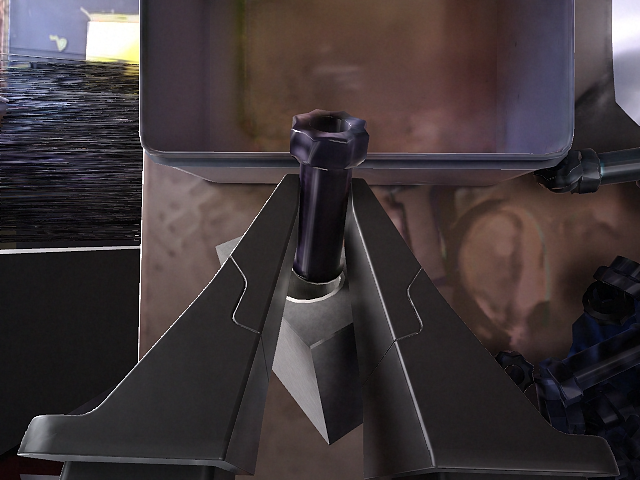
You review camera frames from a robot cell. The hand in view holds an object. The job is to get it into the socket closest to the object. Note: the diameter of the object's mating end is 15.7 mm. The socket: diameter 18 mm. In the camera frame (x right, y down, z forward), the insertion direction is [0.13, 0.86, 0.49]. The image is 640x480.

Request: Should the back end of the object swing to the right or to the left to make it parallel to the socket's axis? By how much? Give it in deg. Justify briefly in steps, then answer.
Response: Leading end at [317, 267]
30 mm back along its center line: [325, 181]
If it were straight, that would be at [302, 175]
The difference has a component of 20.9 px to the right
At about 3.75 px/mm, that's 20.9 / 3.75 = 5.6 mm
Its back end leans asin(5.6 / 30) = 11° that way, so its leading end points to the left
Final answer: Left, 11 degrees
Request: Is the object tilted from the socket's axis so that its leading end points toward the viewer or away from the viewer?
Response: Away
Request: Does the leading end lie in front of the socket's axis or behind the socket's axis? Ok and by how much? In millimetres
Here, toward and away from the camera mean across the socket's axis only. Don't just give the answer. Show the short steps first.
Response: Leading end at [317, 267], socket at [310, 281]
Gap along the axis ≈ 2.9 mm
Pushed straight in, it lands at [318, 274]
Its miss has a component of 4.7 px away from the viewer
Scale that way ≈ 1.86 px/mm
Offset = 4.7 / 1.86 = 2.5 mm
Final answer: Behind, 2.5 mm
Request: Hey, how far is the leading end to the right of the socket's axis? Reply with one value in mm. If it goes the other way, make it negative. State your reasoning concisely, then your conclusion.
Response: Leading end at [317, 267], socket at [310, 281]
Gap along the axis ≈ 2.9 mm
Pushed straight in, it lands at [318, 274]
Its miss has a component of 9.0 px to the right
Scale that way ≈ 3.27 px/mm
Offset = 9.0 / 3.27 = 2.8 mm
Final answer: +2.8
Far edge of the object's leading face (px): [315, 250]
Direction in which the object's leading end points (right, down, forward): [-0.07, 0.79, 0.62]
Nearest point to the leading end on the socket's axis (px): [309, 273]
